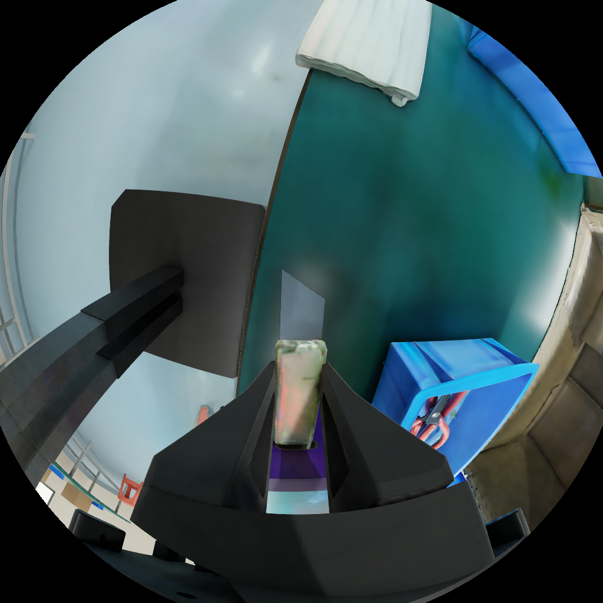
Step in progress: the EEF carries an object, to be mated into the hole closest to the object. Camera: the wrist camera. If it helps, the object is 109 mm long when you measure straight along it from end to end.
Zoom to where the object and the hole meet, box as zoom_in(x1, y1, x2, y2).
zoom_in(190, 320, 370, 500)
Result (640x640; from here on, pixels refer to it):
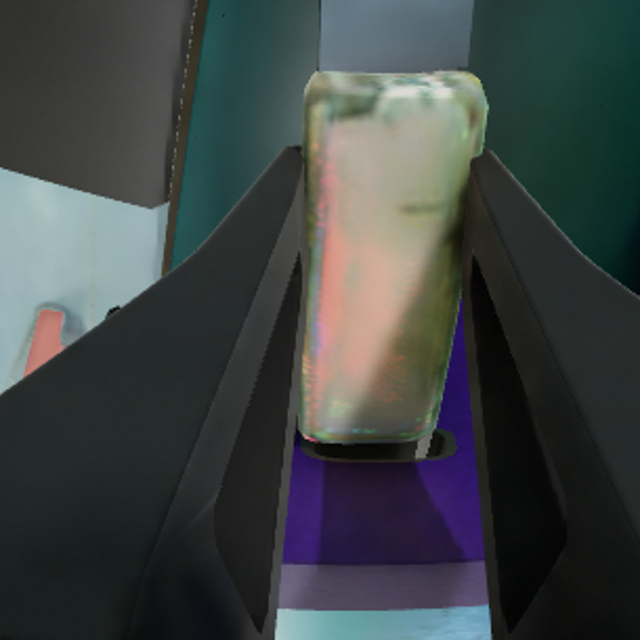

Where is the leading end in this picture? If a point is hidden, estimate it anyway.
(365, 433)

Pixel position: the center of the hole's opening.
(379, 444)

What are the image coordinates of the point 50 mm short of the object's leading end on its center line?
(382, 239)

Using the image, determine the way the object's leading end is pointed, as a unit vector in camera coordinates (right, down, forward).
[-0.07, 0.94, 0.34]

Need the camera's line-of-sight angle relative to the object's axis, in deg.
34°

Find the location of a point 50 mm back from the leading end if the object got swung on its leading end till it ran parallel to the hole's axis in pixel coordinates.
(391, 245)

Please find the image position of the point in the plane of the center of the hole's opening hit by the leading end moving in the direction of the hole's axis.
(363, 449)

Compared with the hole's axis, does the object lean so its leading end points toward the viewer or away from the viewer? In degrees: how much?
toward, 1°

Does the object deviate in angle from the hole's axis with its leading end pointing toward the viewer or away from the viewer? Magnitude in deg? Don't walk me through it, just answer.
toward, 1°

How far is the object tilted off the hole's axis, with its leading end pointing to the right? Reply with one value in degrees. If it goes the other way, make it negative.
2

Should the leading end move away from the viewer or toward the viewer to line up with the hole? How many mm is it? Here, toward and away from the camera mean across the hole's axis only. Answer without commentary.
away, 1.8 mm

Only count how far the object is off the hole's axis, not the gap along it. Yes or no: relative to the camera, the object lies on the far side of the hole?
No

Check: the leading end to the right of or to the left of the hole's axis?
left

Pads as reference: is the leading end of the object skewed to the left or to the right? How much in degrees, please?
left, 3°
